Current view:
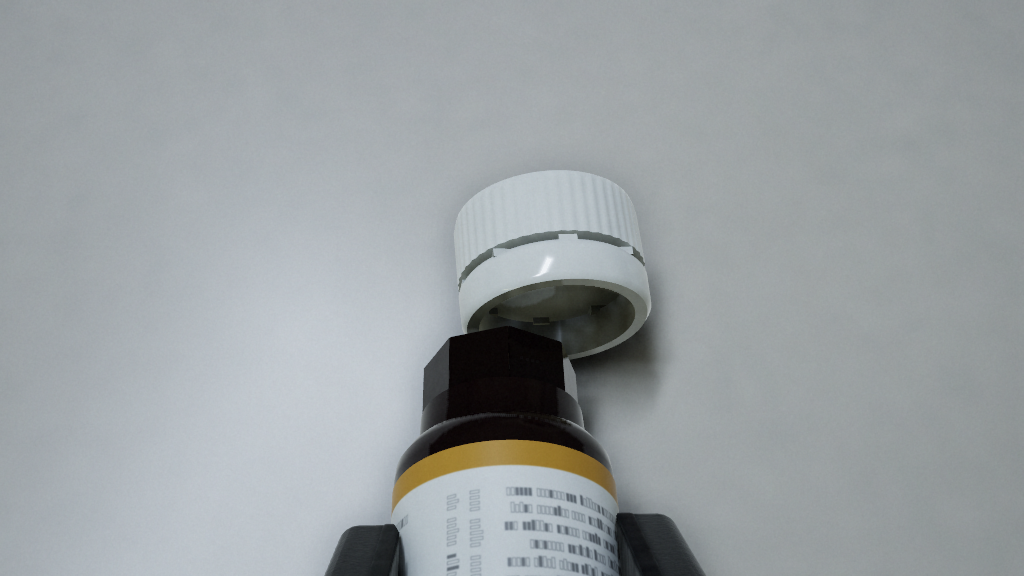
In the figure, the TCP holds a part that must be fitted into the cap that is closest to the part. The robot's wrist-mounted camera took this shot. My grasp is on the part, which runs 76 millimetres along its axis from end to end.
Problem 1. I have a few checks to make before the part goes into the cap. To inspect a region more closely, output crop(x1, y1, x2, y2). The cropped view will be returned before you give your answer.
crop(290, 116, 750, 576)
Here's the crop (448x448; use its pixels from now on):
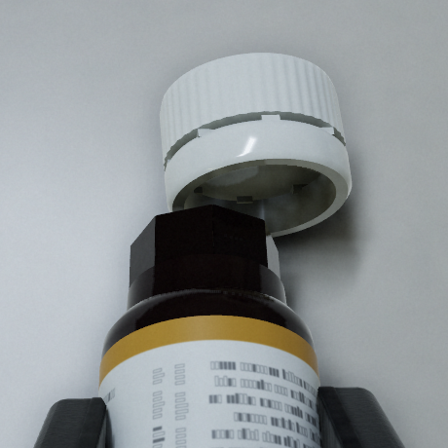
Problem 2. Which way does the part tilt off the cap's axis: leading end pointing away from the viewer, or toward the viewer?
Away
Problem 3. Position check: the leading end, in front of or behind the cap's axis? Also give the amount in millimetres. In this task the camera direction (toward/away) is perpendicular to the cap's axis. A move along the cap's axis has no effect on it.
2.1 mm behind
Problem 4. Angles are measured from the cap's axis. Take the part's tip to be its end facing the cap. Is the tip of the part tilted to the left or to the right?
The tip is tilted to the right.
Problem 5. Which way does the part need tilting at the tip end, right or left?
Left
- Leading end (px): [204, 248]
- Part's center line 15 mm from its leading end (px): [208, 359]
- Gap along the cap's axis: 4.4 mm
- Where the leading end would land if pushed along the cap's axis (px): [201, 216]
